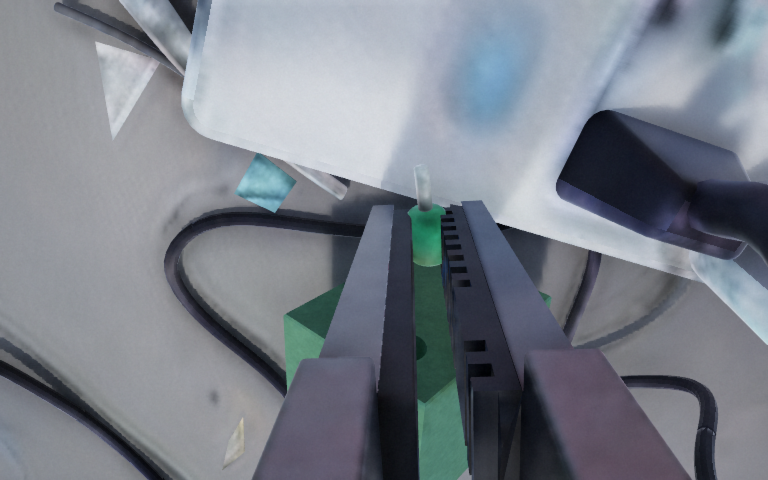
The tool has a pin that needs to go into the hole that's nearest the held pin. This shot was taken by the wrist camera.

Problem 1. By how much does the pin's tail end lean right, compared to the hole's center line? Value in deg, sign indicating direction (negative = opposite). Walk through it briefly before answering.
Leading end at (430, 258)
10 mm back along its center line: (425, 204)
If it were straight, that would be at (435, 204)
The difference has a component of 10.6 px left
At about 6.18 px/mm, that's 10.6 / 6.18 = 1.7 mm
Its tail end leans asin(1.7 / 10) = 10° that way, so its leading end points right
Answer: -10

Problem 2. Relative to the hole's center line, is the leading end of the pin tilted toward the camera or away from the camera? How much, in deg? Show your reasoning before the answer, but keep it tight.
Leading end at (430, 258)
10 mm back along its center line: (425, 204)
If it were straight, that would be at (435, 204)
The difference has a component of 0.1 px away from the camera
At about 2.55 px/mm, that's 0.1 / 2.55 = 0.0 mm
Its tail end leans asin(0.0 / 10) = 0° that way
Answer: 0 deg

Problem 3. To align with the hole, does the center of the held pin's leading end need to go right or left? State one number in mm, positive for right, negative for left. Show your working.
Leading end at (430, 258), hole at (403, 346)
Gap along the axis ≈ 19.3 mm
Pushed straight in, it lands at (422, 347)
Its miss has a component of 18.2 px right
Scale that way ≈ 5.37 px/mm
Offset = 18.2 / 5.37 = 3.4 mm
Answer: -3.4
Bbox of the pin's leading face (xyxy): [410, 248, 451, 268]
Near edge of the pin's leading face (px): (430, 268)
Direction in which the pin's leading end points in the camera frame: [0.13, 0.88, 0.45]
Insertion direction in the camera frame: [-0.04, 0.88, 0.47]
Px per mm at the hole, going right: 5.4
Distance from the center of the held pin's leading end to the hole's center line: 3.4 mm
